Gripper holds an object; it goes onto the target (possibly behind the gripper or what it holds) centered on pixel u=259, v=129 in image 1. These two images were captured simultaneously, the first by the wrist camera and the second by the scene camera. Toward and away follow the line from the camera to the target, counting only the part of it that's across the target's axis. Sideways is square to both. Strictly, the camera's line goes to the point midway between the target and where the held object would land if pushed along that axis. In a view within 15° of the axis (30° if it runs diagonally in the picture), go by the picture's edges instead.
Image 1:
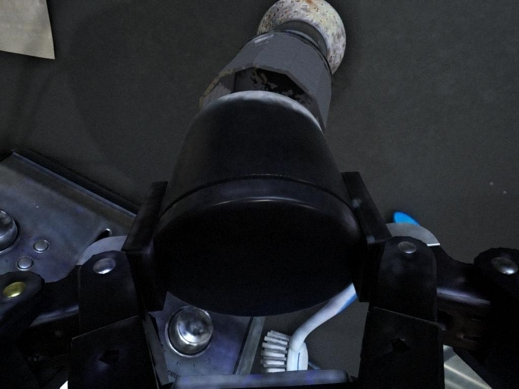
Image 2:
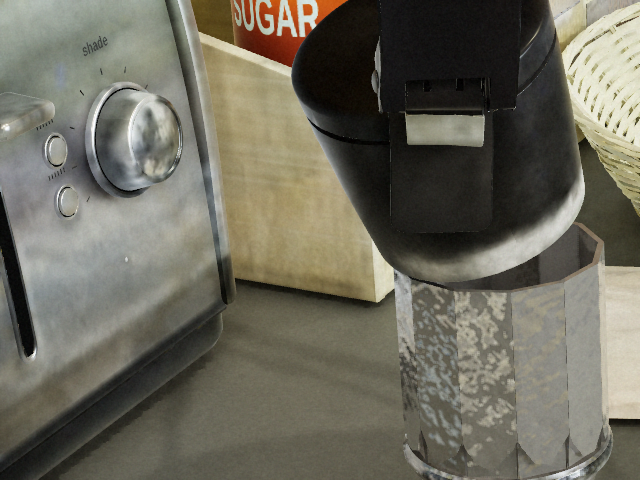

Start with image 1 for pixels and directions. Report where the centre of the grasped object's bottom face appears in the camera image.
(254, 149)

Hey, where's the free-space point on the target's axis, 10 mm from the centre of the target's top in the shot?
(253, 140)

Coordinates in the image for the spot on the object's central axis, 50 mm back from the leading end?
(256, 267)

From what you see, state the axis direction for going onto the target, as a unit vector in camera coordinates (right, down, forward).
[0.21, -0.55, 0.81]

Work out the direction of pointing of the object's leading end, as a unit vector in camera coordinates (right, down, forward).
[-0.02, -0.74, 0.68]

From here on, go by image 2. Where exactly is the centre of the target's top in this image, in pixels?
(498, 250)

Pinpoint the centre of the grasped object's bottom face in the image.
(480, 214)

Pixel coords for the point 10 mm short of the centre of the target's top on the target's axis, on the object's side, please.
(496, 210)

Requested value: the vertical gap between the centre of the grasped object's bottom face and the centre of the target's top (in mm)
9.2 mm

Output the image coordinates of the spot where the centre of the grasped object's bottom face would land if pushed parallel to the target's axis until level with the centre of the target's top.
(482, 251)

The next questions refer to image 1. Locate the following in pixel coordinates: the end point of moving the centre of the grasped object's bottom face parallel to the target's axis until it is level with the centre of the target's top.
(259, 138)

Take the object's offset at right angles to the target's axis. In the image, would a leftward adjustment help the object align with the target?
Yes

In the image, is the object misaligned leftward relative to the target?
No

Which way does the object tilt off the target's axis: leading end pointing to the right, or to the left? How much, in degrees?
Left, 17°

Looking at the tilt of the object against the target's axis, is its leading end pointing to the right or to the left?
Left

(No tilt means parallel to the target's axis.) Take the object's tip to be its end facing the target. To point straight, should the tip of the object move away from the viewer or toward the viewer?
away

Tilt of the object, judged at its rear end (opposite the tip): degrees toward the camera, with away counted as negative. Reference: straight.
-7°

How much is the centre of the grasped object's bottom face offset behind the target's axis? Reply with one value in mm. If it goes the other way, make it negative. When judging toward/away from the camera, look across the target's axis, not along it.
3.4

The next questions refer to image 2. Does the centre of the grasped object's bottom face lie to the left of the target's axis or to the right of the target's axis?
Left

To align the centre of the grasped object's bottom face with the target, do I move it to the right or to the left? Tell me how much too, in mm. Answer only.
Right, 3.8 mm
